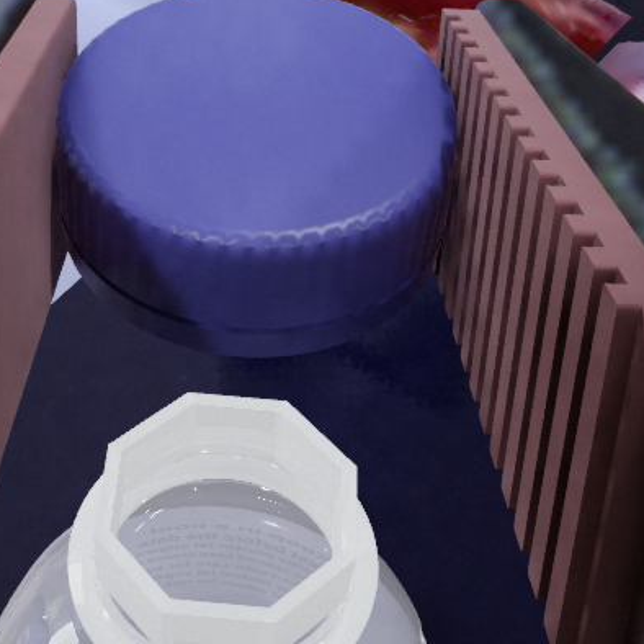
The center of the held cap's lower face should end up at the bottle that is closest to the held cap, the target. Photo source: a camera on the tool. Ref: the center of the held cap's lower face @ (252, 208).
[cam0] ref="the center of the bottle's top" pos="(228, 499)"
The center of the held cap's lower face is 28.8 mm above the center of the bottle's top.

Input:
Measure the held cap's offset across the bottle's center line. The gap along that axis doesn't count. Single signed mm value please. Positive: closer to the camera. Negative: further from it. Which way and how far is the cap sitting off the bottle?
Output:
-10.2
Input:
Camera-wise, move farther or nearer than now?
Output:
Nearer
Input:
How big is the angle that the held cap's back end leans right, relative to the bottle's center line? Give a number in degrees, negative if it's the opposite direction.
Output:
-1
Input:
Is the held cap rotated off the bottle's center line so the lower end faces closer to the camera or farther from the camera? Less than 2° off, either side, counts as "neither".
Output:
neither
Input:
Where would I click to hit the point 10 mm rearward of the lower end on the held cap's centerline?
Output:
(257, 116)
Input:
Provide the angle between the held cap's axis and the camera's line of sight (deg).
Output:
45
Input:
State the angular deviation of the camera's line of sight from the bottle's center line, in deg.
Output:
32
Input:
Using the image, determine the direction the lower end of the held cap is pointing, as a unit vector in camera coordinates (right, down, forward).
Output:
[-0.02, 0.66, 0.75]
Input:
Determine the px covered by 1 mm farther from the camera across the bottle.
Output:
9.1
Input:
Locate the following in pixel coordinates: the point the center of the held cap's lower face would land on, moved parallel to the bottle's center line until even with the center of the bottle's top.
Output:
(234, 412)
